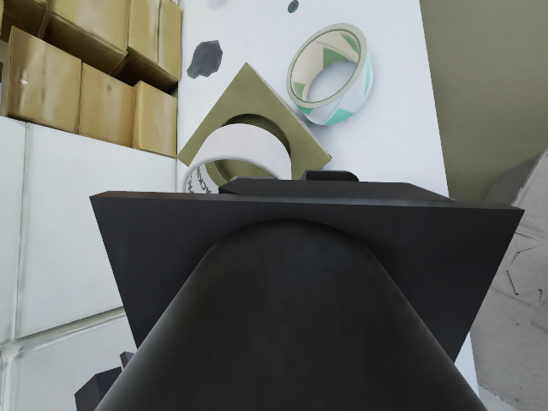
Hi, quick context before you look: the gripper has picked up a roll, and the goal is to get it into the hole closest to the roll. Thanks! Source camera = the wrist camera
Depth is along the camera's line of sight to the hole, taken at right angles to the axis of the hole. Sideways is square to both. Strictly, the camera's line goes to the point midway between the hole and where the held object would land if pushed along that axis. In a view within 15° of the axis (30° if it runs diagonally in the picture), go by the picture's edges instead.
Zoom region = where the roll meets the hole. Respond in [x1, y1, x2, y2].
[180, 50, 350, 220]
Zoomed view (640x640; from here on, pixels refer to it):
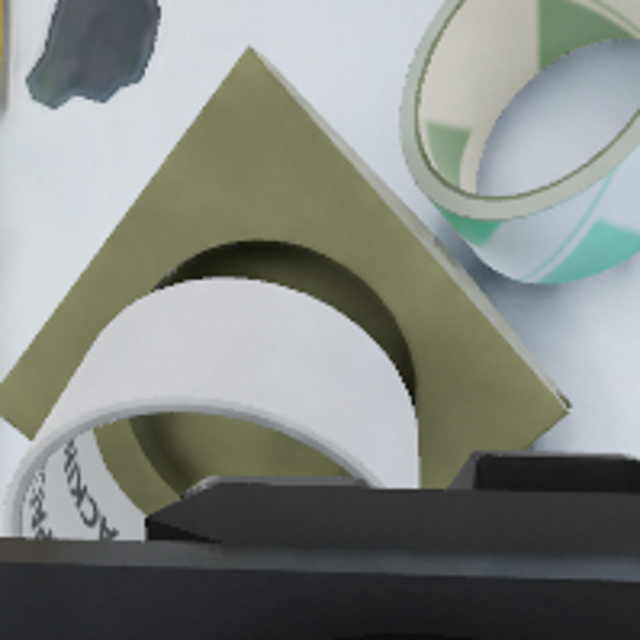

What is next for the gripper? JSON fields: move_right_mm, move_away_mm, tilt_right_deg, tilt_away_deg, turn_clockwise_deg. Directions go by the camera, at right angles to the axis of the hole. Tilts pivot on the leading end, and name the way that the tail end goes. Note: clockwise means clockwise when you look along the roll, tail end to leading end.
{"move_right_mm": -0.4, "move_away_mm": -0.7, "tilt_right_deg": -7, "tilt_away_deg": -12, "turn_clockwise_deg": 0}

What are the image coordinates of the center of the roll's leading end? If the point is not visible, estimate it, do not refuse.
(249, 445)

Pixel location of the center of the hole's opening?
(269, 401)

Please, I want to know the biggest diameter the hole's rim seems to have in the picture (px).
305 px

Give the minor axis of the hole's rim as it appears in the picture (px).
282 px

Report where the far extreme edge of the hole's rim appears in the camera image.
(212, 517)

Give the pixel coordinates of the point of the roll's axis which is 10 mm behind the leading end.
(243, 470)

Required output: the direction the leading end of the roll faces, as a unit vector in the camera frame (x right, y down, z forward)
[0.05, -0.71, 0.70]

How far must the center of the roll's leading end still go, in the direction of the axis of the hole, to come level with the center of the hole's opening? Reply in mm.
Can't tell exactly at this size: about 29 to 52 mm. A closer look would help.

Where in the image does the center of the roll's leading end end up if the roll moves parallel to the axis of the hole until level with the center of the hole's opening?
(269, 404)

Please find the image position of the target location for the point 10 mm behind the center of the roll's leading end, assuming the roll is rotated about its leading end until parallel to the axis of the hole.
(241, 460)

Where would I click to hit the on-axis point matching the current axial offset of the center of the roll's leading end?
(249, 442)
